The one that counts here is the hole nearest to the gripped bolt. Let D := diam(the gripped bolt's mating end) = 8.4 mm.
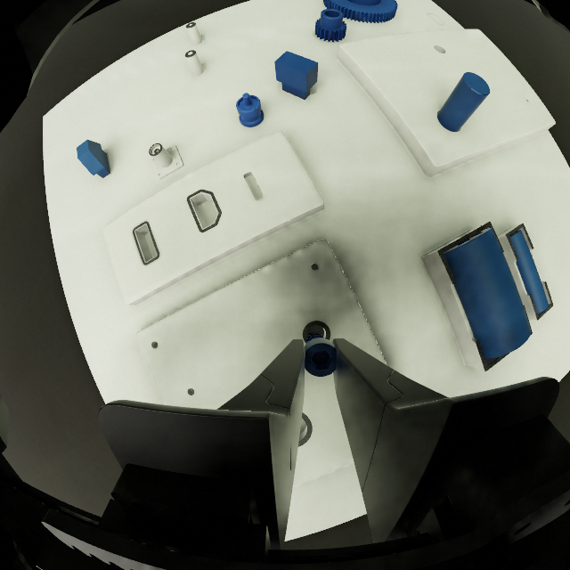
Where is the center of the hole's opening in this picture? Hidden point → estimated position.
x=316, y=334
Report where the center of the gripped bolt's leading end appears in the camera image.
x=314, y=340
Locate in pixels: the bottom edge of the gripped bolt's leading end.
x=314, y=349
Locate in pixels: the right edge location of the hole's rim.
x=326, y=334
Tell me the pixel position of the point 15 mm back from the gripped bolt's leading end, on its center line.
x=317, y=349
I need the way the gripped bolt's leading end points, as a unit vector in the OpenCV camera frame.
[0.03, -0.05, 1.00]
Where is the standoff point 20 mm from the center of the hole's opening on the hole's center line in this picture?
x=319, y=339
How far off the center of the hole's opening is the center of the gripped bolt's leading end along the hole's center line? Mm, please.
Unclear from nearly end-on: probably 0 to 11 mm. A side view would settle it.
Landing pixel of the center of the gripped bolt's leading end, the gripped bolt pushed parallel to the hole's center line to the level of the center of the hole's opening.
x=313, y=339
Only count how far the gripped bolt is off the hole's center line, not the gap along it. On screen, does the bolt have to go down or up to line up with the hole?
Up
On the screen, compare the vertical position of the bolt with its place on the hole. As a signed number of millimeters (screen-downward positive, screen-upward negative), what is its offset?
+2.1 mm
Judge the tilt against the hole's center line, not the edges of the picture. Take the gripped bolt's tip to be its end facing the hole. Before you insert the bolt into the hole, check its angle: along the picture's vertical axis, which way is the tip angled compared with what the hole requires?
Up
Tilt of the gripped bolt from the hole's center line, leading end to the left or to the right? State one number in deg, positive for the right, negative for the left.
-1
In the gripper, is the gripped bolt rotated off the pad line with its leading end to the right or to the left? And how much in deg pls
0°
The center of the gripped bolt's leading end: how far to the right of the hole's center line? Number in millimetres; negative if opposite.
-1.2
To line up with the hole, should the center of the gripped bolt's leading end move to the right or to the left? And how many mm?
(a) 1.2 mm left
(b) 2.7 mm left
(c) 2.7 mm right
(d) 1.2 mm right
d
